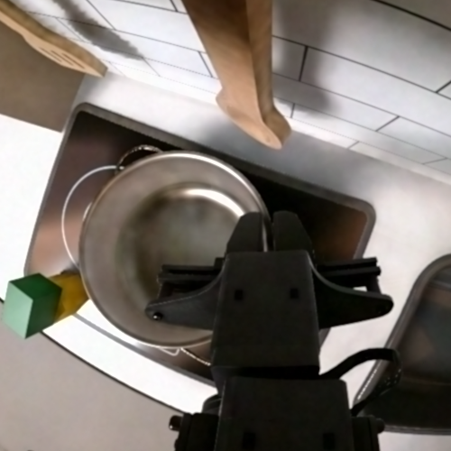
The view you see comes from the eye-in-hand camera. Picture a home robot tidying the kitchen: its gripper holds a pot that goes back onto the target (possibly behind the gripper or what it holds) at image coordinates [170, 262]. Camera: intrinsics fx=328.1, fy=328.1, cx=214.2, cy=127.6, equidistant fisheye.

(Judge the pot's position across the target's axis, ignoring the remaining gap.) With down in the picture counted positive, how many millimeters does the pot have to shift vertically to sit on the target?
9.9 mm
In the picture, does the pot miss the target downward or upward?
It misses upward in the picture.
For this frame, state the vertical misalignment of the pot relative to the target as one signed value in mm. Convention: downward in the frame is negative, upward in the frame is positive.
+9.9 mm
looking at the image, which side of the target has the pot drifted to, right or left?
right
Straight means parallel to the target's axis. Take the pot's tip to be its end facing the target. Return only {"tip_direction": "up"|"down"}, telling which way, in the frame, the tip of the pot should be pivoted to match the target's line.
{"tip_direction": "up"}
